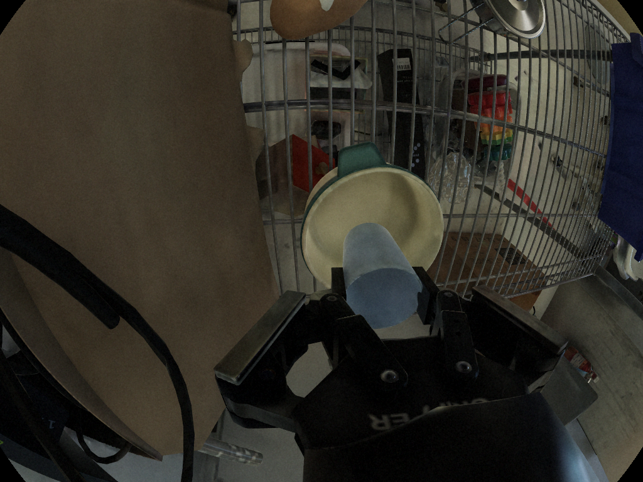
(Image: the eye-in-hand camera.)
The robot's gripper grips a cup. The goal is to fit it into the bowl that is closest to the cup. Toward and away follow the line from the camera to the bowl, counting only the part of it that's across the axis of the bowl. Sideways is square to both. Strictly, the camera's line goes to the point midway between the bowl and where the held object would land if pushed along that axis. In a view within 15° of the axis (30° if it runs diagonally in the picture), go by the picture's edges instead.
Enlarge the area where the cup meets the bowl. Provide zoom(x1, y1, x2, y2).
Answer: zoom(200, 90, 470, 360)
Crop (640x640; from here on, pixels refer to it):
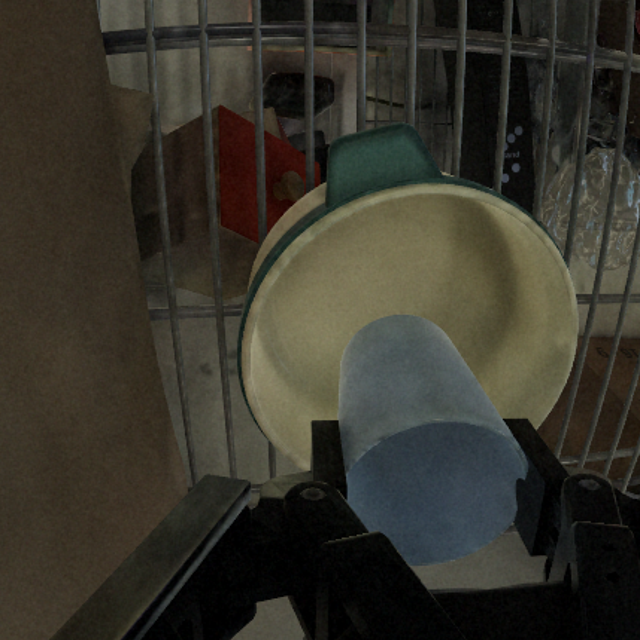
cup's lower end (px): [397, 364]
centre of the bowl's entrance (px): [422, 362]
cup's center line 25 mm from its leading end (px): [409, 406]
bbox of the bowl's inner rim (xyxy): [249, 194, 572, 490]
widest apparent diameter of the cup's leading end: 115 px
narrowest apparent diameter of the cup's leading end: 98 px
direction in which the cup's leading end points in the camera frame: [0.01, -0.49, 0.87]
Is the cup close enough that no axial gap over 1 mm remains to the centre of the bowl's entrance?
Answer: no
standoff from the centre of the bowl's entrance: 8.8 mm
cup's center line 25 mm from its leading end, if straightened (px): [417, 406]
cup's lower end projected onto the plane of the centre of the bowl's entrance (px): [391, 352]
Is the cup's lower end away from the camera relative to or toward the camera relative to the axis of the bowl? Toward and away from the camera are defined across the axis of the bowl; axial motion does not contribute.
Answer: toward
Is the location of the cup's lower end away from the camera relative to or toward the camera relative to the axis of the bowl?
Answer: toward
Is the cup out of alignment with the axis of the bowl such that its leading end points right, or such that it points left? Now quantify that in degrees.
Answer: 5° right
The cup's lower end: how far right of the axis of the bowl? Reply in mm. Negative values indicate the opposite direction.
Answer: -7.8
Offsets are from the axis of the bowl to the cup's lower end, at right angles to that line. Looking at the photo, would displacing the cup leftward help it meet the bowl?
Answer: No
